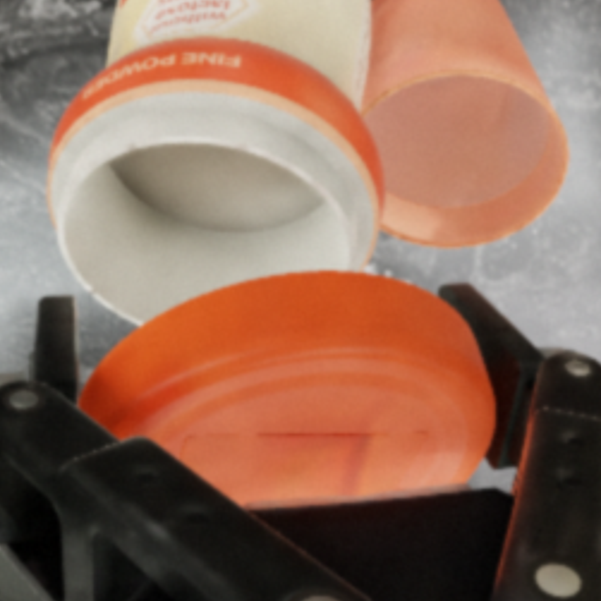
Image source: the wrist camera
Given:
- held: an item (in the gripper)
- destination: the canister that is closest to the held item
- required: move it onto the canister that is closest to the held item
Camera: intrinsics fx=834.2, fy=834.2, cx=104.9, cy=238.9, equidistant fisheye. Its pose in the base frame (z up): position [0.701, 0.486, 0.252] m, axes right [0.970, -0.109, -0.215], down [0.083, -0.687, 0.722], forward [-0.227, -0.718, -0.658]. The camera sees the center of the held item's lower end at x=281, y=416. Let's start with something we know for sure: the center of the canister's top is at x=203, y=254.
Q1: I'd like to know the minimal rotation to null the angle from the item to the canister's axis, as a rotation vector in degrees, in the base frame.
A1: [4, -14, 0]

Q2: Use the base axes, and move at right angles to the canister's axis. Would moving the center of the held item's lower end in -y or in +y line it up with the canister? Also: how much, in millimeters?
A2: 0.4 mm -y

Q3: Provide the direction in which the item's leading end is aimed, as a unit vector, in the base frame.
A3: [-0.25, -0.07, -0.97]

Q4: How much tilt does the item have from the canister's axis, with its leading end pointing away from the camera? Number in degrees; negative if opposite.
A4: +5

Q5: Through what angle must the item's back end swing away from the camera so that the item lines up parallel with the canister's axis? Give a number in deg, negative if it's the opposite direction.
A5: +5

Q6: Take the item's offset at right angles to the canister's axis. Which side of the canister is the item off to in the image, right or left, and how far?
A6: Right, 19.7 mm

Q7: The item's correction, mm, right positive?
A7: -19.7 mm

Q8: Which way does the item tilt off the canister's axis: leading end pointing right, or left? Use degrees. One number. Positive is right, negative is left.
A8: -14

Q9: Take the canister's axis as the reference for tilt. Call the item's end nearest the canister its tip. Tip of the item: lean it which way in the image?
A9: Right

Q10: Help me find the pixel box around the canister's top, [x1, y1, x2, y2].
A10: [59, 135, 356, 345]

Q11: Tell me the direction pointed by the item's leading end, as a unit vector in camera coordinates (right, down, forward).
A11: [-0.03, -0.67, 0.74]

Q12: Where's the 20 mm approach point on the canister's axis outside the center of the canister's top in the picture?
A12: x=189, y=329

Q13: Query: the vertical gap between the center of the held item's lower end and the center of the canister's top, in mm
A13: 37.9

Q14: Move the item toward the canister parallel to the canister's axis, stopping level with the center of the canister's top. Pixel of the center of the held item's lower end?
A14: x=297, y=260
